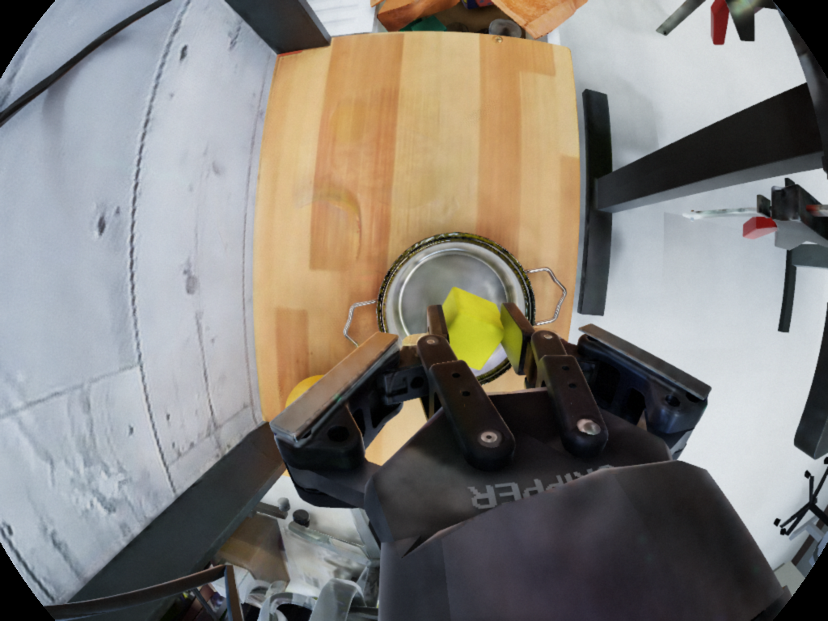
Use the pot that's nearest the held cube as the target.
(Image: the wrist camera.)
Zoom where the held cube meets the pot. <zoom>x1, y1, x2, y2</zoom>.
<zoom>330, 180, 660, 510</zoom>
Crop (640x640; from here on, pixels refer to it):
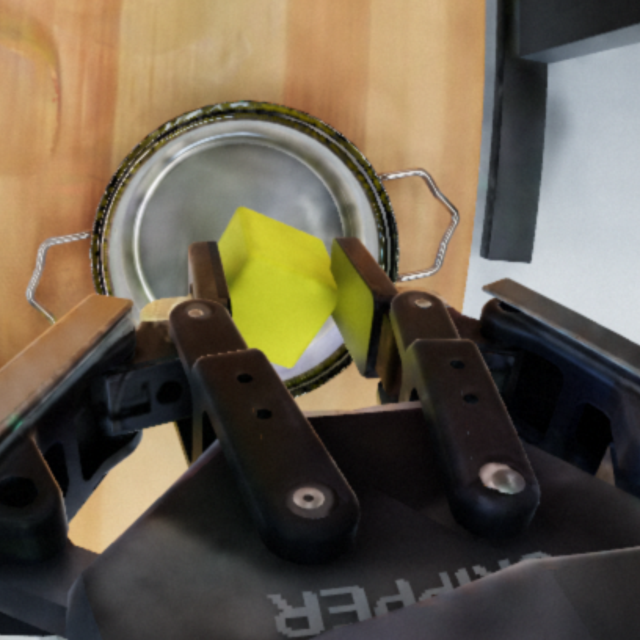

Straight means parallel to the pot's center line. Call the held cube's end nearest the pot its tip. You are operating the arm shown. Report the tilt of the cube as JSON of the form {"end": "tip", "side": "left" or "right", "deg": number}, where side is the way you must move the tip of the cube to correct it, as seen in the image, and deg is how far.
{"end": "tip", "side": "right", "deg": 5}

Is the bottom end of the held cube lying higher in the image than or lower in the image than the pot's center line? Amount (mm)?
higher, 1.7 mm

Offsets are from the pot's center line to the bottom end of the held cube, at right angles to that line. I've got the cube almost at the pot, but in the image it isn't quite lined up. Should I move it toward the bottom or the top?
bottom

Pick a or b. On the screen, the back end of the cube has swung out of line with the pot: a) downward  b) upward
a

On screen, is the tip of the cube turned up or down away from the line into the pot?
up
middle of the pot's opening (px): (245, 259)
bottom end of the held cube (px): (259, 260)
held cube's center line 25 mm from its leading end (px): (271, 308)
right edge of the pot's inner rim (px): (393, 262)
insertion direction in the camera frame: [0.09, -0.16, 0.98]
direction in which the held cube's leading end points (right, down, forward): [0.00, -0.51, 0.86]
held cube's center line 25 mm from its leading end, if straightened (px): (264, 276)
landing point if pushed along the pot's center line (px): (257, 254)
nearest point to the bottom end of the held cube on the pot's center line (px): (247, 265)
